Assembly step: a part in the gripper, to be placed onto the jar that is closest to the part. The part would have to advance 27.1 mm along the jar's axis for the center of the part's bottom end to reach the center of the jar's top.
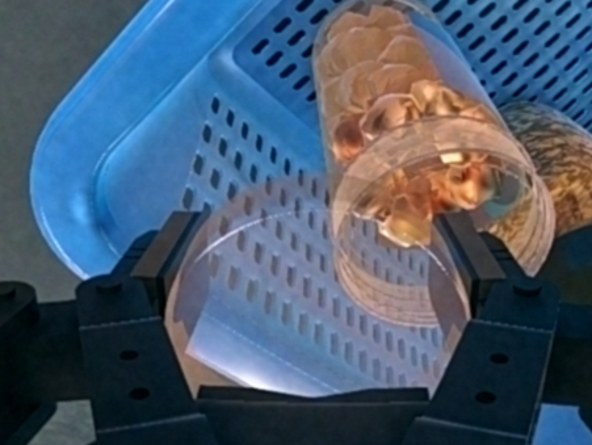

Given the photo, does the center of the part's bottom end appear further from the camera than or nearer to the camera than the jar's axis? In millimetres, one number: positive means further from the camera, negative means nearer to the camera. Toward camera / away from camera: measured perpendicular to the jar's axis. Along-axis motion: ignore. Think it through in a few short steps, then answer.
Leading end at [317, 304], jar at [447, 247]
Gap along the axis ≈ 27.1 mm
Pushed straight on, it lands at [310, 221]
Its miss has a component of 56.1 px nearer to the camera
Scale that way ≈ 3.33 px/mm
Offset = 56.1 / 3.33 = 16.8 mm
Answer: -16.8
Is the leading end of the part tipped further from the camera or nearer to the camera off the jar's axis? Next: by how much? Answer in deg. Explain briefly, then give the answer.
If it were straight, the part would be seen about 44° from end-on
It's seen about 30° from end-on
Its rear end leans 44 - 30 = 14° nearer to the camera, so its leading end points further from the camera
Answer: 14 deg further
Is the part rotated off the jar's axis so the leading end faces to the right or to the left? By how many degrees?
0 deg
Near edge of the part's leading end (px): [283, 176]
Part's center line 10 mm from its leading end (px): [317, 331]
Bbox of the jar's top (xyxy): [333, 149, 555, 327]
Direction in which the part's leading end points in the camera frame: [0.03, -0.22, 0.97]
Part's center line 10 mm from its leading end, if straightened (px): [321, 342]
